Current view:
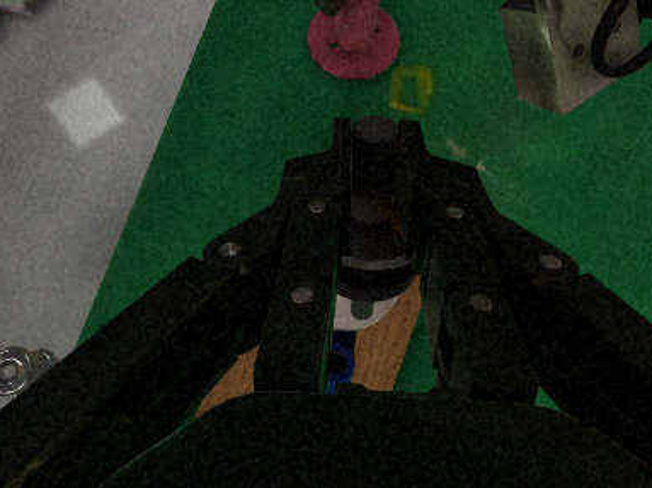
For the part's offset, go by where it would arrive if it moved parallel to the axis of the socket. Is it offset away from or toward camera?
Away
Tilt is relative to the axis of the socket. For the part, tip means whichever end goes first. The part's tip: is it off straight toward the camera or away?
Toward, by 3.9°.
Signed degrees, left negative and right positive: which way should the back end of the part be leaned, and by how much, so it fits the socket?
+5.5°
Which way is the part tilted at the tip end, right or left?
Right
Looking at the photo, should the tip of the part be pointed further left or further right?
It should be pointed further left.
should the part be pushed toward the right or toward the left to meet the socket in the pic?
toward the left
